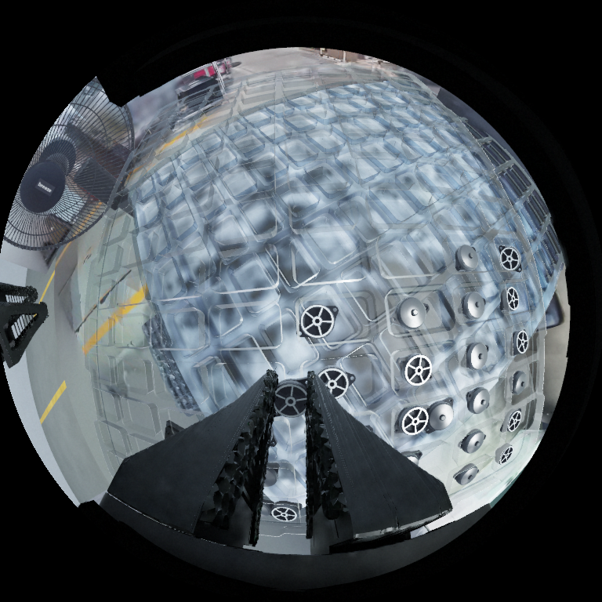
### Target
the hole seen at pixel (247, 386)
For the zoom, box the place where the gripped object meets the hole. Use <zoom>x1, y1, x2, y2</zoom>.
<zoom>160, 270, 470, 580</zoom>
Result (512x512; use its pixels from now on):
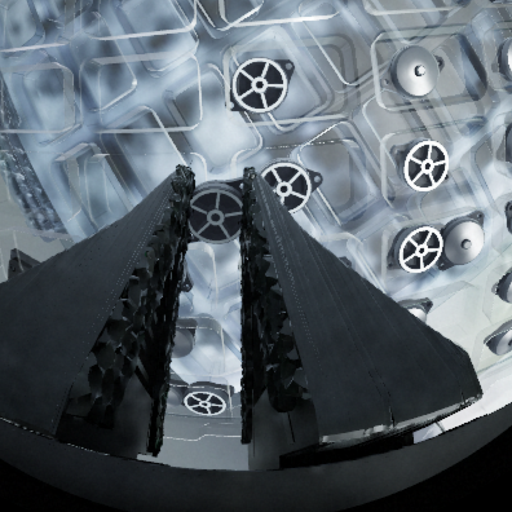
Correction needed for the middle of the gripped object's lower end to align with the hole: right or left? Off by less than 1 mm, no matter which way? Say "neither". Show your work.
Leading end at (216, 209), hole at (143, 193)
Gap along the axis ≈ 5.1 mm
Pushed straight in, it lands at (219, 204)
Its miss has a component of 75.5 px right
Scale that way ≈ 3.04 px/mm
Offset = 75.5 / 3.04 = 24.8 mm
=> left
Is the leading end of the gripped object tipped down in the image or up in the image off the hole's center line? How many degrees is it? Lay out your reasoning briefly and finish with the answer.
Leading end at (216, 209)
10 mm back along its center line: (214, 222)
If it were straight, that would be at (212, 219)
The difference has a component of 3.1 px down in the image
At about 3.35 px/mm, that's 3.1 / 3.35 = 0.9 mm
Its tail end leans asin(0.9 / 10) = 5° that way, so its leading end points up in the image
=> up, 5°
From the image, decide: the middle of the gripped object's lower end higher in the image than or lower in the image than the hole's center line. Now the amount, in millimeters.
lower, 2.4 mm
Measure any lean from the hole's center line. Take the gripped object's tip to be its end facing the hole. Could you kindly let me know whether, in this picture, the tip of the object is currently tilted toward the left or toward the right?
The tip is tilted toward the left.
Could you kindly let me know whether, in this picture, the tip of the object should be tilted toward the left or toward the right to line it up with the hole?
The tip should be tilted toward the right.
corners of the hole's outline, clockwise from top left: (84, 153), (203, 151), (210, 231), (92, 226)
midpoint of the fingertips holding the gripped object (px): (217, 185)
